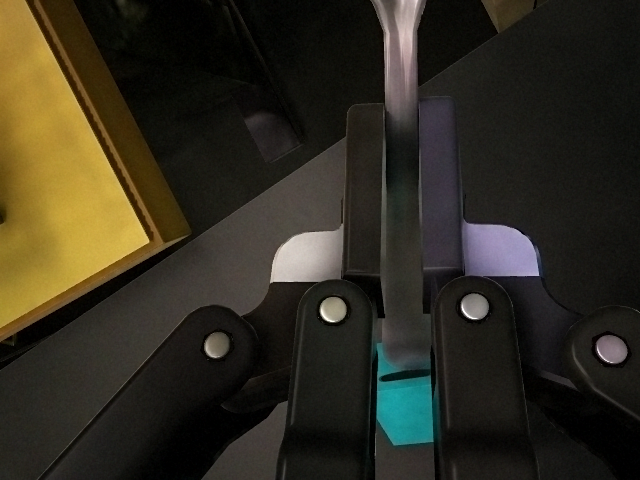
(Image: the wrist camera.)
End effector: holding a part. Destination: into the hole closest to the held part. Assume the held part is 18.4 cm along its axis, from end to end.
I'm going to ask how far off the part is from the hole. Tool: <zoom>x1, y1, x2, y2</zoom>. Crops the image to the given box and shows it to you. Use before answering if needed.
<zoom>300, 230, 490, 420</zoom>
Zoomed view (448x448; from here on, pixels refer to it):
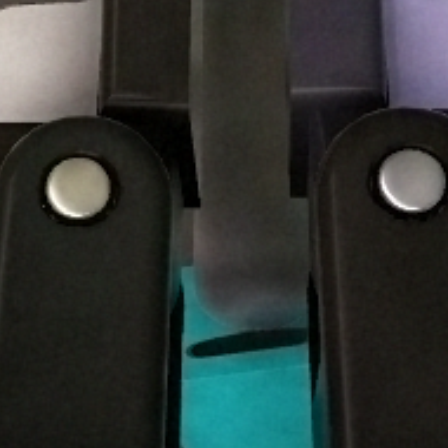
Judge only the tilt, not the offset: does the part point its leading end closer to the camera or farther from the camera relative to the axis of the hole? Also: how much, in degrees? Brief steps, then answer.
Leading end at (255,325)
50 mm back along its center line: (242,84)
If it were straight, that would be at (124,73)
The difference has a component of 51.3 px closer to the camera
At about 6.17 px/mm, that's 51.3 / 6.17 = 8.3 mm
Its tail end leans asin(8.3 / 50) = 10° that way, so its leading end points farther from the camera
Answer: 10° farther
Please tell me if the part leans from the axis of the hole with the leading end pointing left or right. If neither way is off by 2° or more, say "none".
Left
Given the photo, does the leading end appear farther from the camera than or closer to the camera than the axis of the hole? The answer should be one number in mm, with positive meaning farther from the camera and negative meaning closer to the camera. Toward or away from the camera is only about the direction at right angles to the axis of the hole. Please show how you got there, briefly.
Leading end at (255,325), hole at (249,341)
Gap along the axis ≈ 3.2 mm
Pushed straight in, it lands at (262,339)
Its miss has a component of 4.0 px closer to the camera
Scale that way ≈ 6.11 px/mm
Offset = 4.0 / 6.11 = 0.7 mm
Answer: -0.7
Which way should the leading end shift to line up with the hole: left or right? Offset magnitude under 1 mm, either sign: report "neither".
Left
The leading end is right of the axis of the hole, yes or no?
Yes
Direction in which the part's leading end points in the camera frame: [0.13, 0.67, 0.73]
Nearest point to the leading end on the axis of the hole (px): (241,328)
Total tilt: 16°
